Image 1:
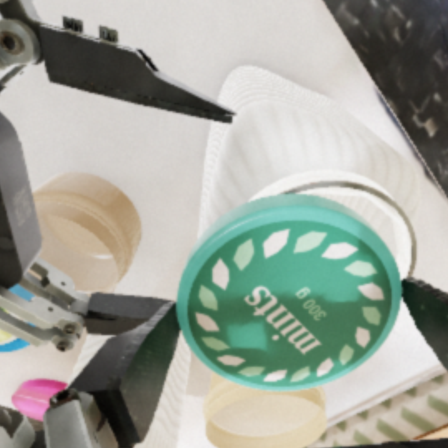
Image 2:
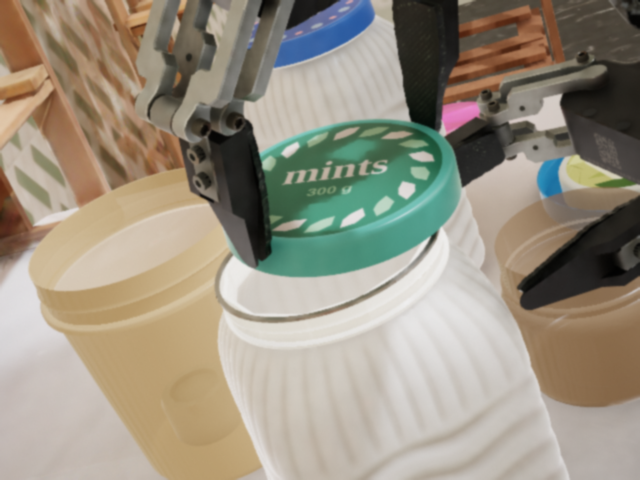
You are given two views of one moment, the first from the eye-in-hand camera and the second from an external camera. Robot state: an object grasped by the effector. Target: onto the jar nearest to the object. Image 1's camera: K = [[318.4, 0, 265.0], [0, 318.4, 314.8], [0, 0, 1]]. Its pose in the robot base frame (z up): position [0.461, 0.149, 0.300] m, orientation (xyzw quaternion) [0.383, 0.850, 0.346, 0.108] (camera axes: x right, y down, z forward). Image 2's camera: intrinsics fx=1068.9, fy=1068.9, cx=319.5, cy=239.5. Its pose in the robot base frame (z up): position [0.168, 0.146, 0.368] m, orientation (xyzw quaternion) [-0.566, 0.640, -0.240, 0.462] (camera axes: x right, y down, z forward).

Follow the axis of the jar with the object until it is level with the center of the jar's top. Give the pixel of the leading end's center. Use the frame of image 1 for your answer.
[284, 288]
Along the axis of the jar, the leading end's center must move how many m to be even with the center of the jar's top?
0.0085 m
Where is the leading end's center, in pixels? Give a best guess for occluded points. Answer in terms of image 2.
[341, 205]
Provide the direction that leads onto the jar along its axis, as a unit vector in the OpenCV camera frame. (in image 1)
[-0.08, -0.67, 0.74]
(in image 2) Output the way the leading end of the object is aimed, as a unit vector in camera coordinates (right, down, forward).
[0.23, 0.82, 0.52]
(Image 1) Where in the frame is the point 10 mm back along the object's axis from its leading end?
[289, 314]
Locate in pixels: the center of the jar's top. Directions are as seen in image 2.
[324, 248]
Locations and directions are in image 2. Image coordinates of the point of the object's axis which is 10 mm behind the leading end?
[335, 182]
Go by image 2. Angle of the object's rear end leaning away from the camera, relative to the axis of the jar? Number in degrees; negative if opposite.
-4.0
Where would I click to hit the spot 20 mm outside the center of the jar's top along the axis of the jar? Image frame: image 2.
[306, 201]
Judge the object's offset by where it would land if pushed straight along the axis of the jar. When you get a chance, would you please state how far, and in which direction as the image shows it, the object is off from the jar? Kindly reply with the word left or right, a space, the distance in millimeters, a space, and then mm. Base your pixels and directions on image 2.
right 11.1 mm
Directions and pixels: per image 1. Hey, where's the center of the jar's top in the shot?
[317, 281]
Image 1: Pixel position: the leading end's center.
[286, 300]
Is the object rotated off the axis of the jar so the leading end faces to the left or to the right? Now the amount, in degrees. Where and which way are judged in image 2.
Left, 4.6 degrees
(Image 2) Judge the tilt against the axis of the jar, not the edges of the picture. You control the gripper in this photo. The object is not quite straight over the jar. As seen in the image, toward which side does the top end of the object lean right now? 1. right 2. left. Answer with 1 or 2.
1
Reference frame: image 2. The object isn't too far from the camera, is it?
Yes, it is.
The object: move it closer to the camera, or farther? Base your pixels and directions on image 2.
Closer
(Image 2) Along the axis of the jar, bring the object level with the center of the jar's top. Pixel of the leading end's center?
[348, 225]
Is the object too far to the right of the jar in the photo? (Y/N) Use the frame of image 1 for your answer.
N
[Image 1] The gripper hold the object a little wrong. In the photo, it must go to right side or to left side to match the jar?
Right side
